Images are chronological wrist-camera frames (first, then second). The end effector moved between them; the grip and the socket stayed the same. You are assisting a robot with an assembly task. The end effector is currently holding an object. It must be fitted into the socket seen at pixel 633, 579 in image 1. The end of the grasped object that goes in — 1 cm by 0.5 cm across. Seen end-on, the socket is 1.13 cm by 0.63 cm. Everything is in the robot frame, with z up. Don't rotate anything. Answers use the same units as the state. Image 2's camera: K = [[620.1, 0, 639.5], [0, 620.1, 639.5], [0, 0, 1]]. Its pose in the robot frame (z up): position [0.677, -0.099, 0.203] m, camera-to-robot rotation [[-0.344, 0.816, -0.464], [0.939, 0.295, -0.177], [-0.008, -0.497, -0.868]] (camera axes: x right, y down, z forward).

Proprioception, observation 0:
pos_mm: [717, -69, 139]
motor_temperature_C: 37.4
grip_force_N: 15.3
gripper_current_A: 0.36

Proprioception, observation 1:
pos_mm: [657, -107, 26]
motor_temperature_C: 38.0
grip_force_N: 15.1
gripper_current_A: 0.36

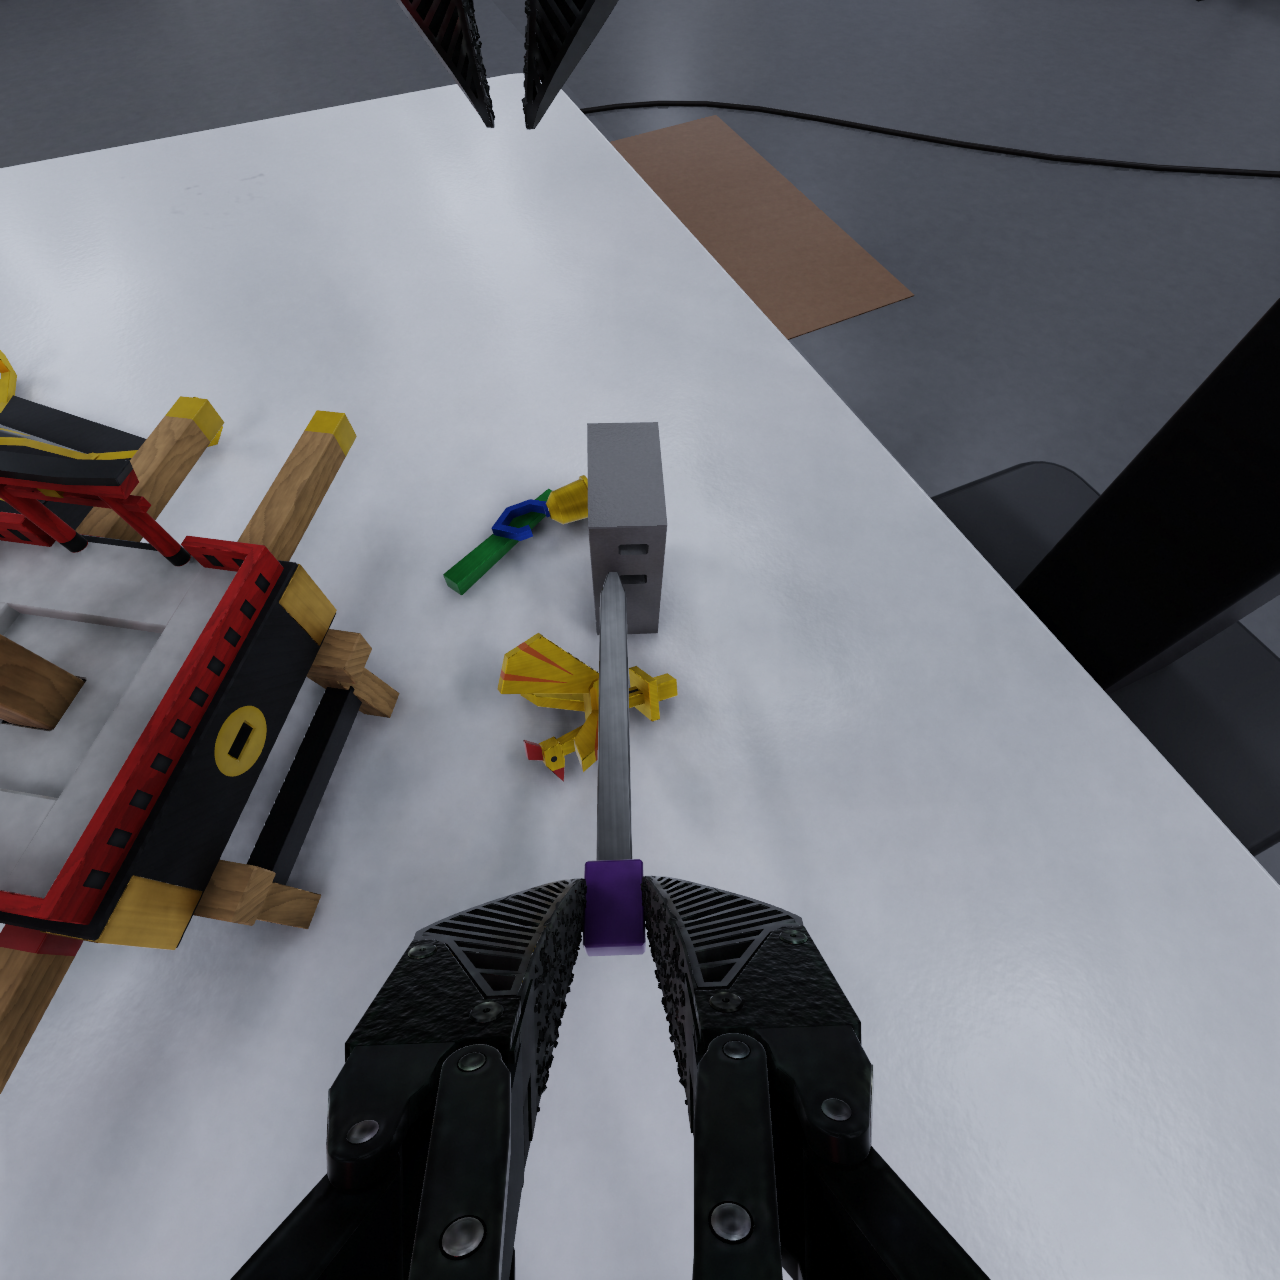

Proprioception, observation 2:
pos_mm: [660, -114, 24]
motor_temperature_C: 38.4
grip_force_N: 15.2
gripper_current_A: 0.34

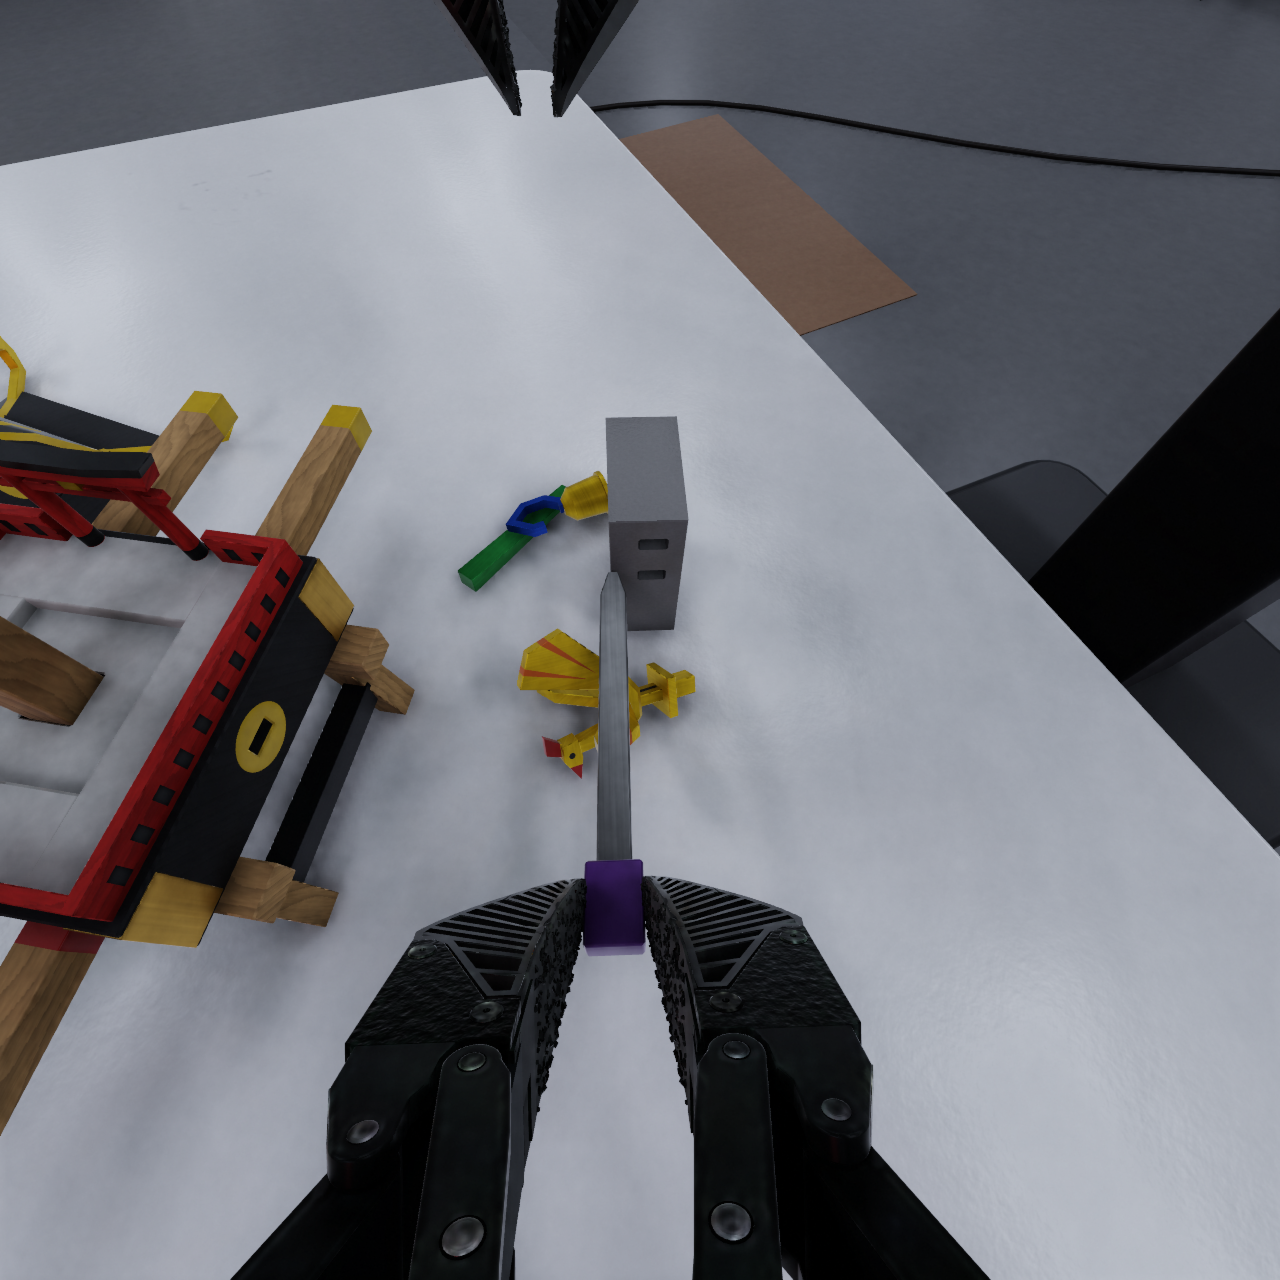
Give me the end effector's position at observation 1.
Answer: [657, -107, 26]
